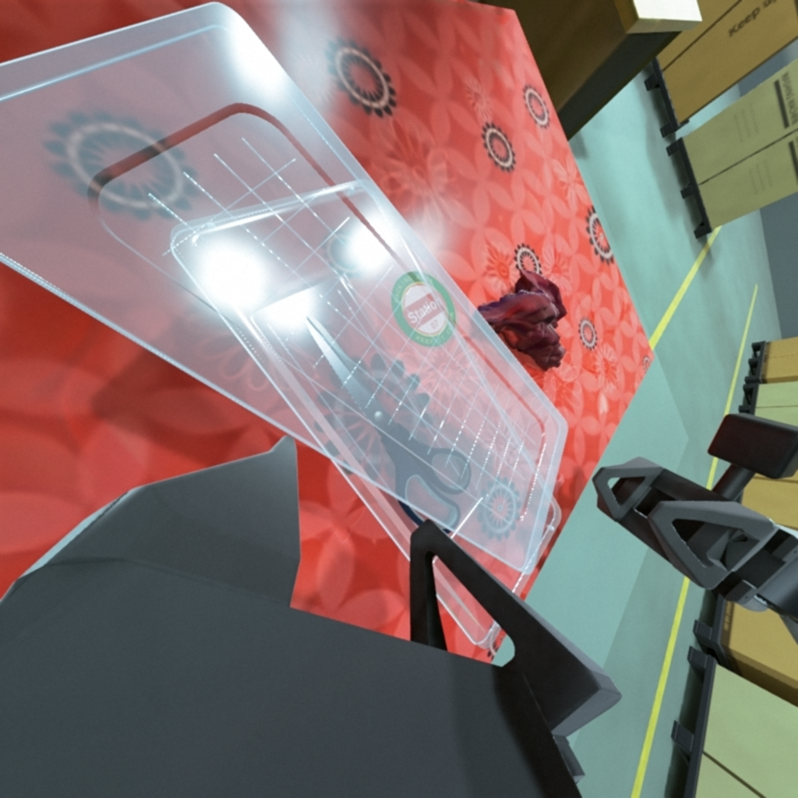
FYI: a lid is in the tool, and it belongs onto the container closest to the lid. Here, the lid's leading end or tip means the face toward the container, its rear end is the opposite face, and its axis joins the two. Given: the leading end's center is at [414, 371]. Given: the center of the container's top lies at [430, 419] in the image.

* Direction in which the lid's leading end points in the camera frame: [-0.53, 0.08, 0.84]

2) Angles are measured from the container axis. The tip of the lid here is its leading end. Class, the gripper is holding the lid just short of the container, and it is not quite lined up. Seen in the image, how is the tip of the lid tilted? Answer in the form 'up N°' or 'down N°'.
up 2°

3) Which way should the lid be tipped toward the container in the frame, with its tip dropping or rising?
dropping

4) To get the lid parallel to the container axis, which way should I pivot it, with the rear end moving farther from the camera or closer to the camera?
Closer

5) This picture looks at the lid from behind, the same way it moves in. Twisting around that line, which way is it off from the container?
Counterclockwise.

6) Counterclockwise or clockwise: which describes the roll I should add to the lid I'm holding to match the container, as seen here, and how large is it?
Clockwise, 20°.

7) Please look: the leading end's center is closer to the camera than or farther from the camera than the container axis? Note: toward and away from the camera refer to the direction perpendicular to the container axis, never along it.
Closer

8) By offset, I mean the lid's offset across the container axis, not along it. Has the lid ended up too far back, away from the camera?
No
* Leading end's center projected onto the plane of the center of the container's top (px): [401, 376]

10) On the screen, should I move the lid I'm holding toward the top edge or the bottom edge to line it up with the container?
bottom

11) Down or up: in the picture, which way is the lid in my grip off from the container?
up
